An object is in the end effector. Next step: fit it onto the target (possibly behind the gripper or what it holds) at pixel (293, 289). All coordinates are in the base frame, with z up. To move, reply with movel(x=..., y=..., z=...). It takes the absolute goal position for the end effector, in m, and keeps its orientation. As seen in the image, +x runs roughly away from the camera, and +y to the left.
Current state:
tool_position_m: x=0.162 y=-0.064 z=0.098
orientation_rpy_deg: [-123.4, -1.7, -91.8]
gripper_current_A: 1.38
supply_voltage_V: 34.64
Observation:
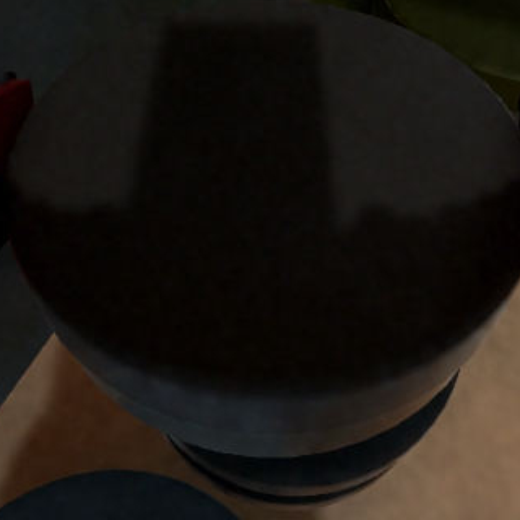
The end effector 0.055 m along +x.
movel(x=0.217, y=-0.064, z=0.098)
